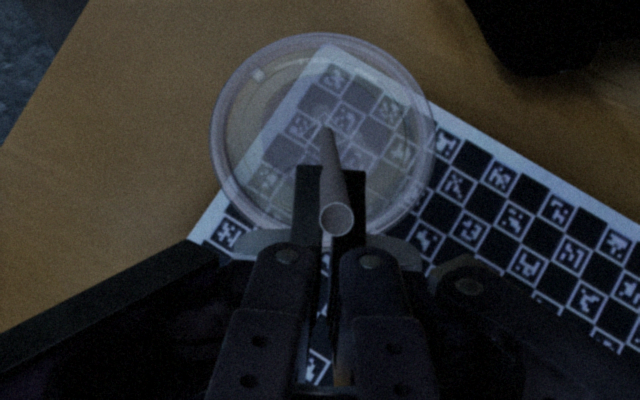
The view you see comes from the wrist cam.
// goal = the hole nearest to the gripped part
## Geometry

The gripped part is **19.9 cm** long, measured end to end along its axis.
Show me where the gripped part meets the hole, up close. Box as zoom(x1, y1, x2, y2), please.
zoom(270, 60, 380, 170)
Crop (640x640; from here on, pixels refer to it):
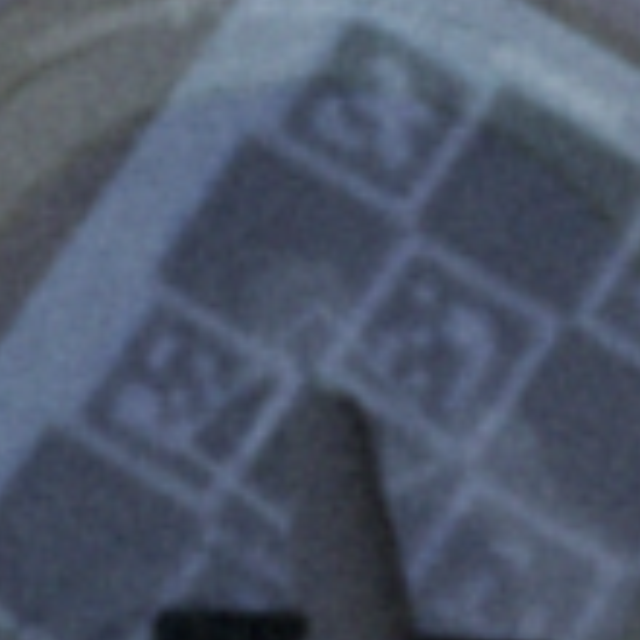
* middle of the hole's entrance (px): [328, 418]
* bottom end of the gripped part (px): [329, 425]
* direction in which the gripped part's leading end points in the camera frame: [0.00, -0.16, 0.99]
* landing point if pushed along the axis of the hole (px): [328, 431]
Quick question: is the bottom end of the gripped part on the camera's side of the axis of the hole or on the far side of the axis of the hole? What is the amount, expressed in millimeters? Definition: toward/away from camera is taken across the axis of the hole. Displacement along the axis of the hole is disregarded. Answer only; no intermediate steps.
camera's side, 1.0 mm
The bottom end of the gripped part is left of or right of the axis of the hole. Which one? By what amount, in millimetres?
right, 0.2 mm
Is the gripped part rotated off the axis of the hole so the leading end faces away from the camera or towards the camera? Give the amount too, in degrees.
away, 24°
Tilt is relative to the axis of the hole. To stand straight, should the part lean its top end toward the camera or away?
away
